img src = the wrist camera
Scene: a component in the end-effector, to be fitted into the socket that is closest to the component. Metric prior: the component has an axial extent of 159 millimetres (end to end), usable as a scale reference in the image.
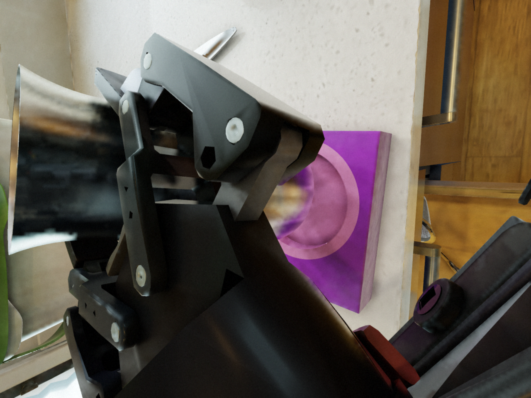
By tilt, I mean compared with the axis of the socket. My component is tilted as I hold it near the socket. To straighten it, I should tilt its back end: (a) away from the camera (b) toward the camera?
b

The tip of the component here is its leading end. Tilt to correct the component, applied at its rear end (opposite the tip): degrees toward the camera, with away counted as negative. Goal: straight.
6°

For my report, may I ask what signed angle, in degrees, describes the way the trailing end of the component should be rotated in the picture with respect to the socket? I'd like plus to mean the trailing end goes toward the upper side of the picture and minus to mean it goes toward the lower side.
-10°

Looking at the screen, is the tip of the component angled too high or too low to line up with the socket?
Too low

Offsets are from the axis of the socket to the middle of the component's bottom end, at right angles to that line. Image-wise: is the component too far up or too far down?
Too far up

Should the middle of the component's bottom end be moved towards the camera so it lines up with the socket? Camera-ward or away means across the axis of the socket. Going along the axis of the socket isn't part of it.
yes

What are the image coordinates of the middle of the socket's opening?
(297, 200)

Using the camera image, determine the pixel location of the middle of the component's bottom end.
(275, 189)

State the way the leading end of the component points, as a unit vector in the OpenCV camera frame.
[0.72, 0.04, 0.69]

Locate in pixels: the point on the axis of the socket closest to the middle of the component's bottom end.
(283, 203)

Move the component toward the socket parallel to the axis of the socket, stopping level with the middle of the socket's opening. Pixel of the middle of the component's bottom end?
(290, 187)

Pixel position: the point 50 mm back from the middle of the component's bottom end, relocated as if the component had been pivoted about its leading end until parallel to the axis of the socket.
(231, 196)
